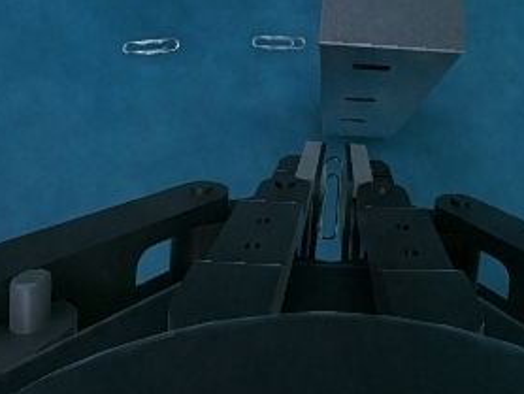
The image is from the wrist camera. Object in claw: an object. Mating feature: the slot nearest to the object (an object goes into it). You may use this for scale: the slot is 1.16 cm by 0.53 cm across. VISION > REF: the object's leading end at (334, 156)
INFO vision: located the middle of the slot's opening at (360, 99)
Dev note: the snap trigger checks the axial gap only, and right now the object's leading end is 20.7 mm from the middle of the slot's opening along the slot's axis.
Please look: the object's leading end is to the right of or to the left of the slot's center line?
left

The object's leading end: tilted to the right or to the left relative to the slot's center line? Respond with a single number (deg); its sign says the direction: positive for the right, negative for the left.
0.0

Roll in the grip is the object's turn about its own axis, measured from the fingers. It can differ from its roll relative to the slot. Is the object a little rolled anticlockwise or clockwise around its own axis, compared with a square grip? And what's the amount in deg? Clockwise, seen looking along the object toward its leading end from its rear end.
Hard to tell from this view: probably between 24.0 degrees clockwise and 17.0 degrees anticlockwise. I'd look again from closer, or from another side.

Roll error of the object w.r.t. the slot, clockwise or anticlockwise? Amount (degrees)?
Unclear from this view: somewhere between 17.0 degrees clockwise and 25.0 degrees anticlockwise. I'd look again from closer, or from another side.

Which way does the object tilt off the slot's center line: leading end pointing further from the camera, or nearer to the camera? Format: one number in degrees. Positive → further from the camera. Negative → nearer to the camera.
+14.9

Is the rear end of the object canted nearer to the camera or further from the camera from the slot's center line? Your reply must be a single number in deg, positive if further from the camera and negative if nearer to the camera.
-14.9

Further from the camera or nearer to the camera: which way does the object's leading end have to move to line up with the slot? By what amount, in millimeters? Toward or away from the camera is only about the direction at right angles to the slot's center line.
Hard to tell from this view: somewhere between 5 mm nearer and 9 mm further. I'd look again from closer, or from another side.

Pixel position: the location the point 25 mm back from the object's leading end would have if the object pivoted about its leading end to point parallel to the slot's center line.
(329, 233)

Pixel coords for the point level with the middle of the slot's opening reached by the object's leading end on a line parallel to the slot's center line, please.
(338, 98)

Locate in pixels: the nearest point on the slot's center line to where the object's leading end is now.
(357, 157)
